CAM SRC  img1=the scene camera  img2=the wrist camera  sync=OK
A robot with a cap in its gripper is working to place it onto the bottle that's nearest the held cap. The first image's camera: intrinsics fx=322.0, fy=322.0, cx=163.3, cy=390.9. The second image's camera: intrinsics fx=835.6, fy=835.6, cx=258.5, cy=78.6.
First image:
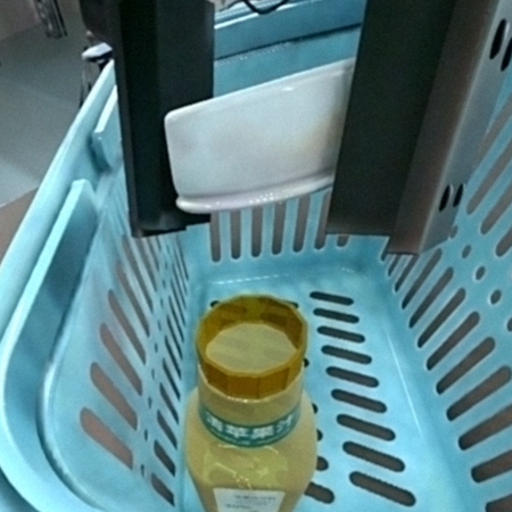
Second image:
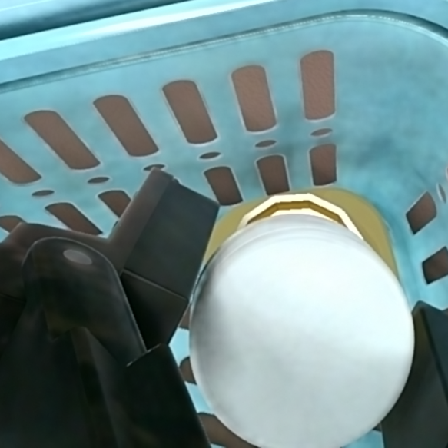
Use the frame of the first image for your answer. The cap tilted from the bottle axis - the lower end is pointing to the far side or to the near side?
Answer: near side

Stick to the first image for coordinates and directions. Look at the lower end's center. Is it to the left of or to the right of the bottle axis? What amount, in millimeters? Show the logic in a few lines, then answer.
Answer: Lower end at (260, 185), bottle at (249, 332)
Gap along the axis ≈ 34.7 mm
Pushed straight on, it lands at (255, 299)
Its miss has a component of 4.0 px right
Scale that way ≈ 3.34 px/mm
Offset = 4.0 / 3.34 = 1.2 mm
Answer: right, 1.2 mm

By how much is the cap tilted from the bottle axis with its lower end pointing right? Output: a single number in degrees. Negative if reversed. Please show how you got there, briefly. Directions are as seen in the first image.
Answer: Lower end at (260, 185)
10 mm back along its center line: (258, 131)
If it were straight, that would be at (262, 134)
The difference has a component of 4.0 px left
At about 5.08 px/mm, that's 4.0 / 5.08 = 0.8 mm
Its top leans asin(0.8 / 10) = 5° that way, so its lower end points right
Answer: 5

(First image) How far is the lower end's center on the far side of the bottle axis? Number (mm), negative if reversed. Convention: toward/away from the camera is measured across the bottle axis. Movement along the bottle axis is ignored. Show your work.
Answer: Lower end at (260, 185), bottle at (249, 332)
Gap along the axis ≈ 34.7 mm
Pushed straight on, it lands at (255, 299)
Its miss has a component of 32.9 px to the far side
Scale that way ≈ 2.38 px/mm
Offset = 32.9 / 2.38 = 13.8 mm
Answer: 13.8
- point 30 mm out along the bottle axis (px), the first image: (252, 241)
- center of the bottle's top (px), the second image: (296, 263)
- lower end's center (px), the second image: (294, 317)
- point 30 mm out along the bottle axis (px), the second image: (291, 246)
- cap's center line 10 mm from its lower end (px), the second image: (299, 331)
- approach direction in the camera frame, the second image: [0.07, 0.32, 0.94]
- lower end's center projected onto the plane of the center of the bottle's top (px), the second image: (299, 325)

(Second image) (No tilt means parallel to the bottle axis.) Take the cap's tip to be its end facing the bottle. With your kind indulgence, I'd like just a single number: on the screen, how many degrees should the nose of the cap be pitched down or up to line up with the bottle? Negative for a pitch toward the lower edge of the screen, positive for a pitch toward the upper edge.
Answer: -16°
